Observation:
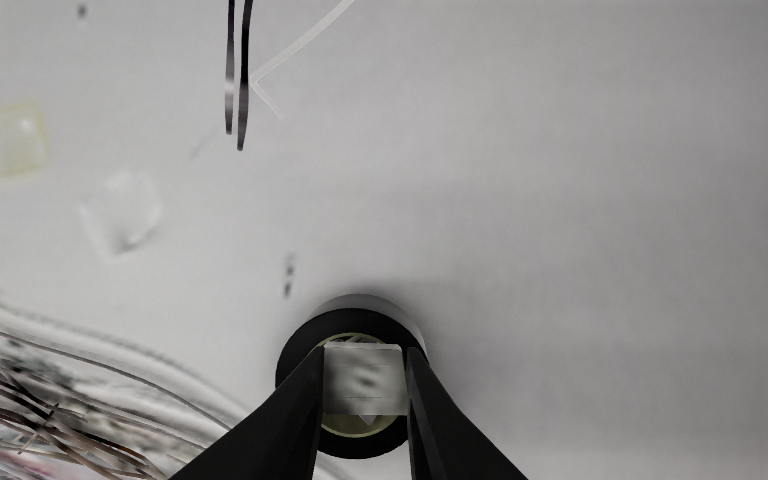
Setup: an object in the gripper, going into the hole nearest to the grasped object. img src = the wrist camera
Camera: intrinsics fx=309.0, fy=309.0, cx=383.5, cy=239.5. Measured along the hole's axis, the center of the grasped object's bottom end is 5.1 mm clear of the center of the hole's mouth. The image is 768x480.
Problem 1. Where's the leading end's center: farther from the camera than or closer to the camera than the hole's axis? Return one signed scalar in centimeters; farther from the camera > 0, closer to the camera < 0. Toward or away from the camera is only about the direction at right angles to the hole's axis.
-0.86
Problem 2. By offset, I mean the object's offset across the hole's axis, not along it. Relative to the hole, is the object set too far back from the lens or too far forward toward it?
Too far forward toward the lens, 8.6 mm.
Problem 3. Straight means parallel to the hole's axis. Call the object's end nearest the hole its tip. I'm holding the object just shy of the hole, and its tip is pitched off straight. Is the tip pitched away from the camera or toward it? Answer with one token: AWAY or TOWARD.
AWAY
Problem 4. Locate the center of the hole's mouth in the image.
x=353, y=385
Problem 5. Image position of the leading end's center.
x=366, y=372
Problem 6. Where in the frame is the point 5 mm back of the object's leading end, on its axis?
x=366, y=377
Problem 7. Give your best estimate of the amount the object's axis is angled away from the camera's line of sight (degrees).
16 degrees
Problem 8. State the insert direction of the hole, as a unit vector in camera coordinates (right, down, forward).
[0.03, -0.08, 1.00]
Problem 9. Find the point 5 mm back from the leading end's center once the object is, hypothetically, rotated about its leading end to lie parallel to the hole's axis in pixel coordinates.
x=365, y=380
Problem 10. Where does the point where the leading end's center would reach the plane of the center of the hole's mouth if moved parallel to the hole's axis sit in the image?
x=367, y=365
